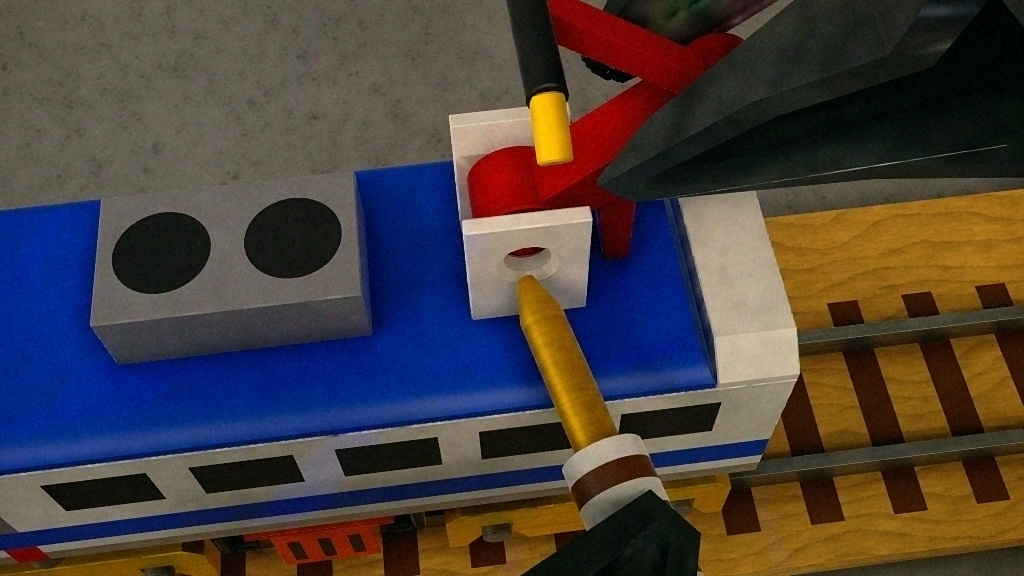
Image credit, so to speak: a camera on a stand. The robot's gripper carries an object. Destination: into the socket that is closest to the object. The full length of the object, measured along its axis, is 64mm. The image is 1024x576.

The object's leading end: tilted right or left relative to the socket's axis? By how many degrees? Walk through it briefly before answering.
Leading end at (525, 280)
30 mm back along its center line: (588, 424)
If it were straight, that would be at (549, 434)
The difference has a component of 40.6 px right
At about 6.02 px/mm, that's 40.6 / 6.02 = 6.7 mm
Its rear end leans asin(6.7 / 30) = 13° that way, so its leading end points left
Final answer: Left, 13°
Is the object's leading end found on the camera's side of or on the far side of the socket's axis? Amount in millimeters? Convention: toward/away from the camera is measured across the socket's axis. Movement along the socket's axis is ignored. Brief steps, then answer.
Leading end at (525, 280), socket at (528, 264)
Gap along the axis ≈ 1.4 mm
Pushed straight in, it lands at (524, 273)
Its miss has a component of 8.3 px away from the camera
Scale that way ≈ 2.87 px/mm
Offset = 8.3 / 2.87 = 2.9 mm
Final answer: Far side, 2.9 mm
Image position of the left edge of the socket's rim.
(500, 268)
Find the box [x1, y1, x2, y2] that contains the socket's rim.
[501, 248, 556, 279]
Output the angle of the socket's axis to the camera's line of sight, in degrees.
59°
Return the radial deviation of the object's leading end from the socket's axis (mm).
3.0 mm
